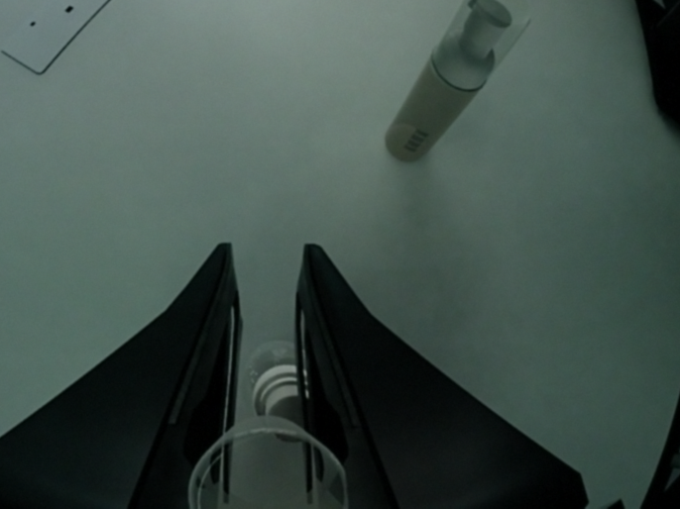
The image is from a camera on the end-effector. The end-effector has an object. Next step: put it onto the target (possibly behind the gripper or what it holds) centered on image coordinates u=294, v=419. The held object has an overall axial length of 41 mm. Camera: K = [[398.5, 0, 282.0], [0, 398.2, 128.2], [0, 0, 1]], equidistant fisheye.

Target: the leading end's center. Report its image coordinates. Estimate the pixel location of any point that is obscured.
[266, 460]
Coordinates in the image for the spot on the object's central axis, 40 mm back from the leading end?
[269, 498]
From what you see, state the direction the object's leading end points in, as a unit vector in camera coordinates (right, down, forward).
[-0.05, 0.63, 0.78]
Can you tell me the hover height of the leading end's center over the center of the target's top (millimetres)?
6.7 mm
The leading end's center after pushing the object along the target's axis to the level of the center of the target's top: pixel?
[265, 452]
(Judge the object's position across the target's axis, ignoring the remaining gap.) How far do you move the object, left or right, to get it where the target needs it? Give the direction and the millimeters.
8.2 mm right
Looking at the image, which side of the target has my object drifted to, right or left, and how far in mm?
Left, 8.2 mm
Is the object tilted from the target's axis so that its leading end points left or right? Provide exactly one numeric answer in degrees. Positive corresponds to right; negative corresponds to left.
-2
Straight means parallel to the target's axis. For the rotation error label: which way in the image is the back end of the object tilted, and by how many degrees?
Right, 2°
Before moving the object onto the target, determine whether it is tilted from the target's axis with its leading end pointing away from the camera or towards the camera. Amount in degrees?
away, 11°
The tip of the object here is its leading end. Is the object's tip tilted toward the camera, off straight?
No.
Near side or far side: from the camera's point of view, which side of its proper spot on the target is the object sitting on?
Far side
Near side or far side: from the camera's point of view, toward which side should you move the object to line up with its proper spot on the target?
Near side
